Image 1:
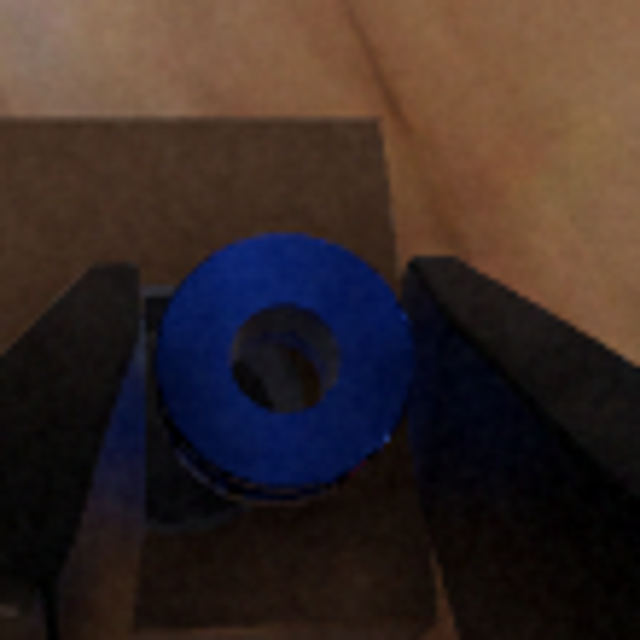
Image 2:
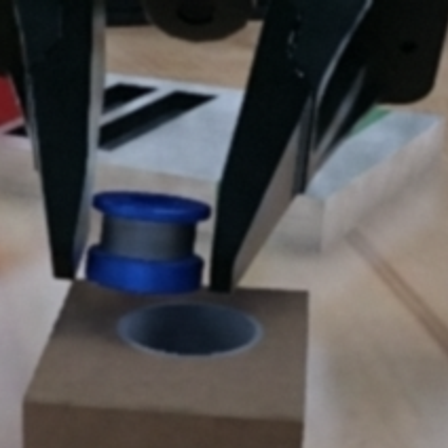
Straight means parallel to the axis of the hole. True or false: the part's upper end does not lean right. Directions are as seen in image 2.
false
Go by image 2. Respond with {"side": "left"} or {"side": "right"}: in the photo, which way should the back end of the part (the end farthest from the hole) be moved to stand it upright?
{"side": "left"}
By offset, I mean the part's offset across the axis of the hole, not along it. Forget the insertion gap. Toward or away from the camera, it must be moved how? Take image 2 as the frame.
Toward the camera
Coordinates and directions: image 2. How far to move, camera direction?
2 mm toward the camera.
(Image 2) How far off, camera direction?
2 mm too far from the camera.
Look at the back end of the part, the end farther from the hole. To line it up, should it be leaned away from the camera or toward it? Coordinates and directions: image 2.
Toward it
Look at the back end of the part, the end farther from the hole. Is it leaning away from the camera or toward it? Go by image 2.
Away
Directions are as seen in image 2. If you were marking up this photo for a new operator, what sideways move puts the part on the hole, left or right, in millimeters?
Right, 8 mm
